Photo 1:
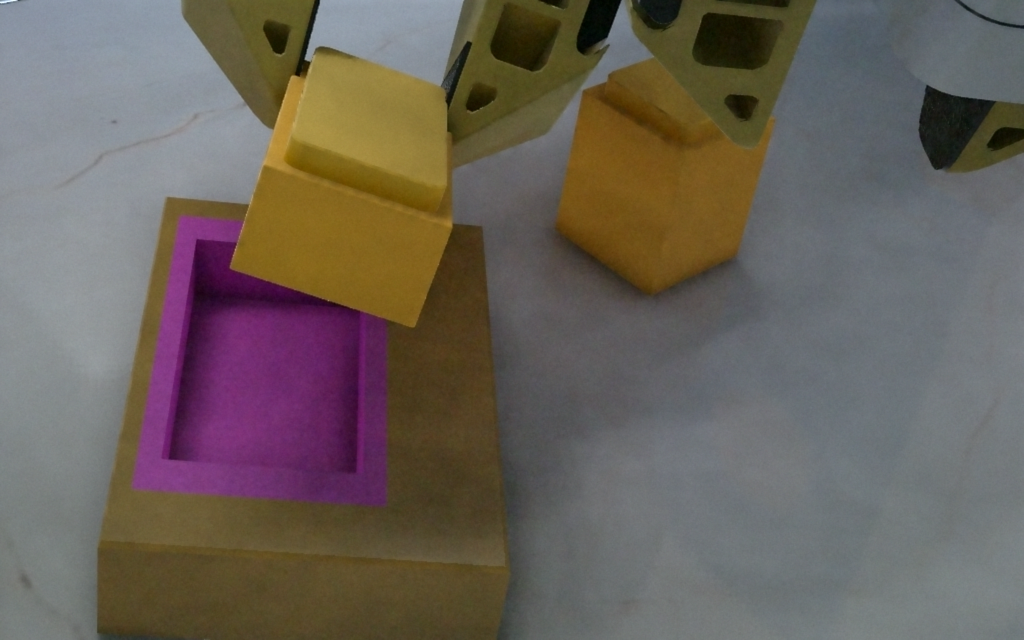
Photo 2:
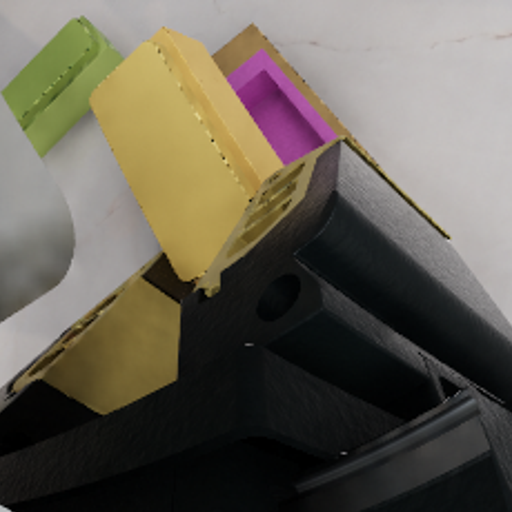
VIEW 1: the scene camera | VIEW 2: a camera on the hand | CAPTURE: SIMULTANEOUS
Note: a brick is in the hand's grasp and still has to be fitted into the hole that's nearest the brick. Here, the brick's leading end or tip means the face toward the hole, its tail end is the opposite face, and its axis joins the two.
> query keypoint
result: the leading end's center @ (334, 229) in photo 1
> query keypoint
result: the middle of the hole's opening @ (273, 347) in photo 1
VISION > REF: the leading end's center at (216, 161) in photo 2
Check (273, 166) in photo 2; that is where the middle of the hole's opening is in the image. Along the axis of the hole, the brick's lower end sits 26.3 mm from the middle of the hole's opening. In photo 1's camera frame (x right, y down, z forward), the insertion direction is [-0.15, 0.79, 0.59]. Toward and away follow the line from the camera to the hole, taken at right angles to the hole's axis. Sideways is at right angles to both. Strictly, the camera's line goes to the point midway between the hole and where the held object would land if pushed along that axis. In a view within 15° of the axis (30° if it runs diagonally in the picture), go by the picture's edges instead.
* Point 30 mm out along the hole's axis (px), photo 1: (284, 215)
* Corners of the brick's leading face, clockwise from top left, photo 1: (268, 145), (420, 196), (414, 328), (229, 269)
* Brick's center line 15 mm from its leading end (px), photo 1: (360, 155)
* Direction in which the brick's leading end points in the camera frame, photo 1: [-0.35, 0.86, 0.37]
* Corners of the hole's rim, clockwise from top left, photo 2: (188, 129), (264, 68), (380, 208), (284, 282)
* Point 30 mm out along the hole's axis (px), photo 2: (231, 129)
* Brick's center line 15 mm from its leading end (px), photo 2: (185, 158)
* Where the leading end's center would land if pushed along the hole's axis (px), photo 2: (254, 190)
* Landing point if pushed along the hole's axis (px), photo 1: (322, 342)
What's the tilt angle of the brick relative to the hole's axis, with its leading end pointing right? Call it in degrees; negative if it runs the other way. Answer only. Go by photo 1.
-12.5
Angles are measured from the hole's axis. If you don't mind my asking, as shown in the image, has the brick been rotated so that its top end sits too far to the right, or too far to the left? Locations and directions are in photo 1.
Its top end sits 12.5° too far to the right.
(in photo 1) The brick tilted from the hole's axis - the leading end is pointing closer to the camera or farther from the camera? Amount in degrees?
12.2° closer
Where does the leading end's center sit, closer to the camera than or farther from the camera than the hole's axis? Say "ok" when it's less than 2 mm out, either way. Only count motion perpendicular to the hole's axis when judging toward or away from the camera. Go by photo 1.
Farther
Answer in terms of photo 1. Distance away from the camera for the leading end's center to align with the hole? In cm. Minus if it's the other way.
-0.28
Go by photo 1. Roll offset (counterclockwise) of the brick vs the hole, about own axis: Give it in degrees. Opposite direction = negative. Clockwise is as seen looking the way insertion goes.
-4.7
